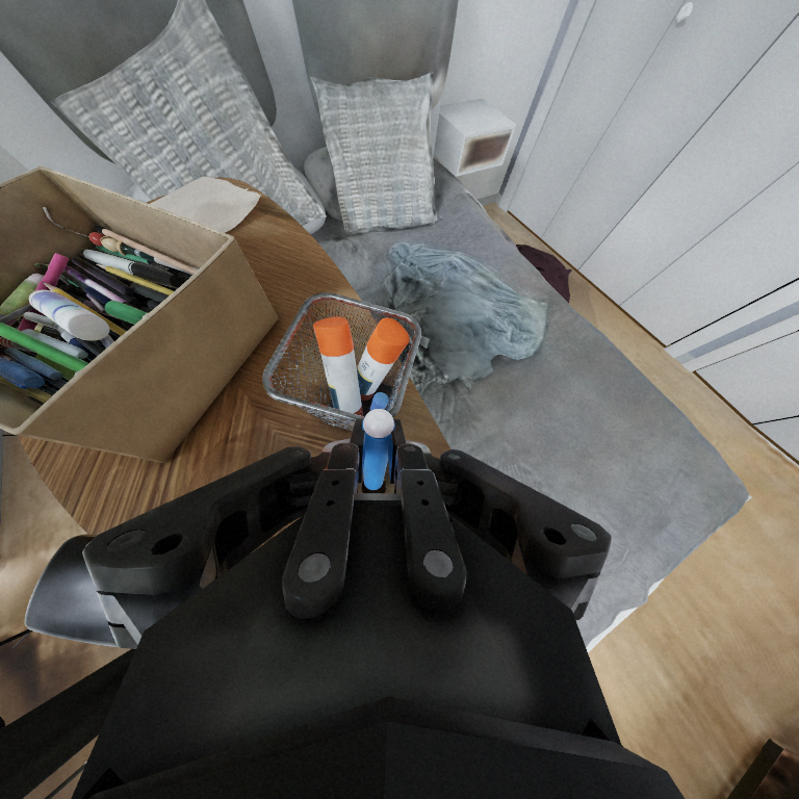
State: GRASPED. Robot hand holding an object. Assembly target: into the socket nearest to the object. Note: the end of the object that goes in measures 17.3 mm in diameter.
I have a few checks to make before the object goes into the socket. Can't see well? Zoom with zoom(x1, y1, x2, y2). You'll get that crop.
zoom(340, 430, 450, 540)
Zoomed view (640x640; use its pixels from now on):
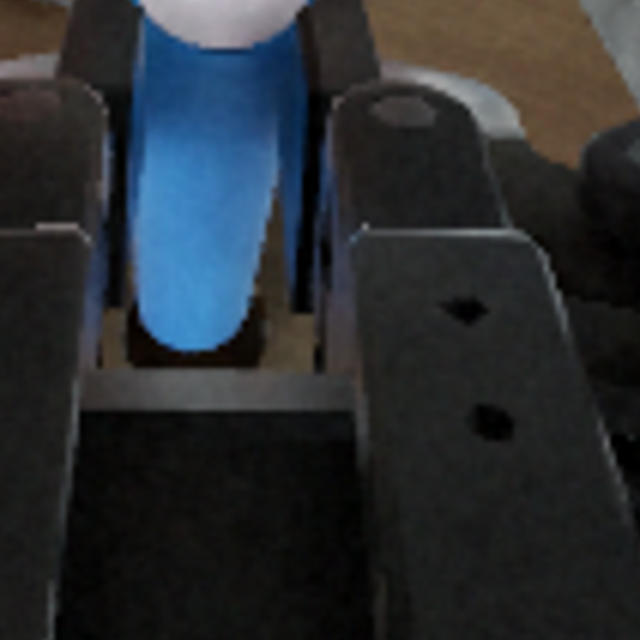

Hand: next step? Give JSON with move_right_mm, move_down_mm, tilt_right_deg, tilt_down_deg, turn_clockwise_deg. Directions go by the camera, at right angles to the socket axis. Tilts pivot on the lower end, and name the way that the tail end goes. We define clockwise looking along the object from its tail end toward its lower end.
{"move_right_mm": 0.1, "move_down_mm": 4.7, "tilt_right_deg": -2, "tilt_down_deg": 14, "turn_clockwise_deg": 0}

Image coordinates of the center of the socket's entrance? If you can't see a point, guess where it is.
(193, 327)

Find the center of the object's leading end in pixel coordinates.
(193, 294)

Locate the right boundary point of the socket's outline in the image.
(267, 327)

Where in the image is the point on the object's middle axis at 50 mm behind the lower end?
(205, 164)

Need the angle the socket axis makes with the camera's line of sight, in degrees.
3°

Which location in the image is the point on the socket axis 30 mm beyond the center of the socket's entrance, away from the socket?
(189, 315)

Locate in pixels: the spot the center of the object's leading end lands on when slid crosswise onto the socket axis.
(192, 326)

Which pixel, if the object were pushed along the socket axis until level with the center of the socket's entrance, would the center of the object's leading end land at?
(194, 295)
